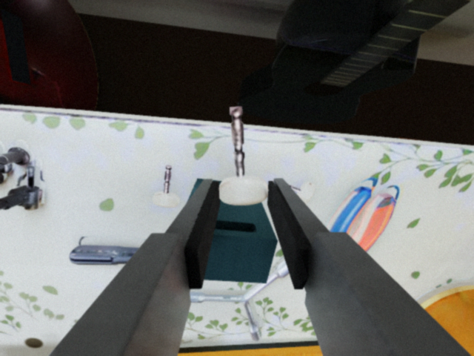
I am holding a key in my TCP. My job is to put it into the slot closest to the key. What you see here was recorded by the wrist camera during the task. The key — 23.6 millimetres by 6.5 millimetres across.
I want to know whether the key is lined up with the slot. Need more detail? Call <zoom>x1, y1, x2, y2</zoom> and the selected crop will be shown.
<zoom>120, 70, 350, 300</zoom>
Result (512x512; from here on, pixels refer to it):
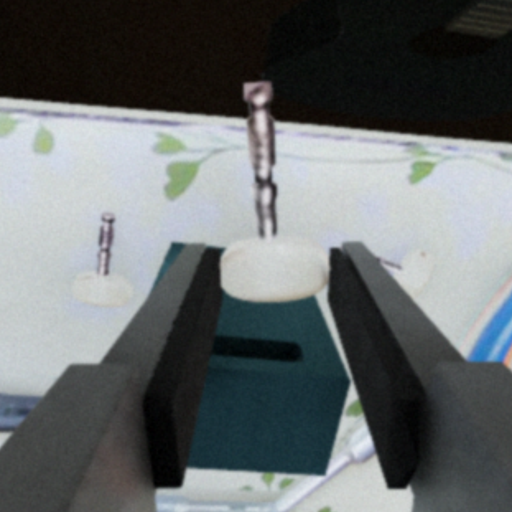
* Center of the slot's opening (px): (252, 348)
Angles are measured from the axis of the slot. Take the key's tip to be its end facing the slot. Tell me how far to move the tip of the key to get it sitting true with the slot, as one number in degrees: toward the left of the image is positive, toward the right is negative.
12°
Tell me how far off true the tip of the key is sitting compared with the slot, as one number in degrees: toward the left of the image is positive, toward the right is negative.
-12°
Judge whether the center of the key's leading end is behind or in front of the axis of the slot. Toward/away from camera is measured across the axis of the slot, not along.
In front
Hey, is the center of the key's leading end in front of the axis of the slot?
Yes
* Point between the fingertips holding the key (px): (274, 273)
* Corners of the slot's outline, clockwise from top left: (203, 334), (299, 342), (305, 363), (200, 353)
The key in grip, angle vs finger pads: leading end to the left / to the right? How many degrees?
Right, 3 degrees
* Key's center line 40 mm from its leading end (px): (263, 105)
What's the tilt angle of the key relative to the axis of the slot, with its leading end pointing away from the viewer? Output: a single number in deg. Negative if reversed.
+2
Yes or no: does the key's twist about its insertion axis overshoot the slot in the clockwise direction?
Yes
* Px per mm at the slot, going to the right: 3.9
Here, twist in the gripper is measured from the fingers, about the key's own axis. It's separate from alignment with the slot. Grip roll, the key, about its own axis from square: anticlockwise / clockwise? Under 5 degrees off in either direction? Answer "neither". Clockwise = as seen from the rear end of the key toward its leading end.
neither
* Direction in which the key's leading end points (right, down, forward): [0.07, 0.94, 0.34]
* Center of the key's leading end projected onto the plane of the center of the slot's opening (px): (263, 368)
